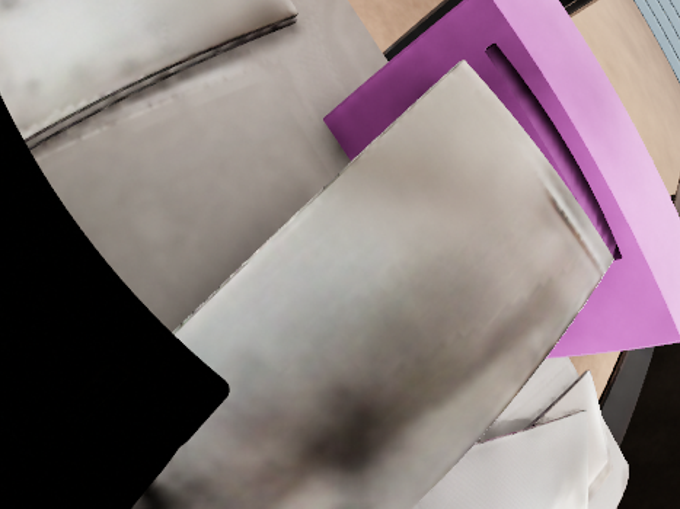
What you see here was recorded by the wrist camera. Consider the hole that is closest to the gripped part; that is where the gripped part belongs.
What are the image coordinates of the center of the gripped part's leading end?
(547, 168)
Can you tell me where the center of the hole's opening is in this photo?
(563, 157)
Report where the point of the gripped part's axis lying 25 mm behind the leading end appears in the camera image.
(479, 252)
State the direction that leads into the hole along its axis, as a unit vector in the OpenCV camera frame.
[0.59, -0.45, 0.67]
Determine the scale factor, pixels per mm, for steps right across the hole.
4.3
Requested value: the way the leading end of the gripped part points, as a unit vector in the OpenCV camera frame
[0.68, -0.66, 0.33]
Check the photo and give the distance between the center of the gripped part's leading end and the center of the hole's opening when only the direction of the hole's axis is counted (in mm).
7.0
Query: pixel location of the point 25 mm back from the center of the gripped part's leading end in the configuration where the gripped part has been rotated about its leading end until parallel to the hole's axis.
(500, 233)
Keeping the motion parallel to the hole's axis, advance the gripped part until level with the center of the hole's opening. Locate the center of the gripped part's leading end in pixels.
(556, 154)
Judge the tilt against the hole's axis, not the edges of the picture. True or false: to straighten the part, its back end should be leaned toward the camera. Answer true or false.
true
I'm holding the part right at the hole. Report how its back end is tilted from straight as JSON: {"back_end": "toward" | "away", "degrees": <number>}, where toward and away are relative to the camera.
{"back_end": "away", "degrees": 23}
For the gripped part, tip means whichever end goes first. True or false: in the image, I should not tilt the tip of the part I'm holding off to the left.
False
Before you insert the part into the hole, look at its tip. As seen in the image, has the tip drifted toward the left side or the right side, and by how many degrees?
The right side, 3 degrees
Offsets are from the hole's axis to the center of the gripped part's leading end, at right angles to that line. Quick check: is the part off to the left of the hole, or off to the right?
It's off to the left.
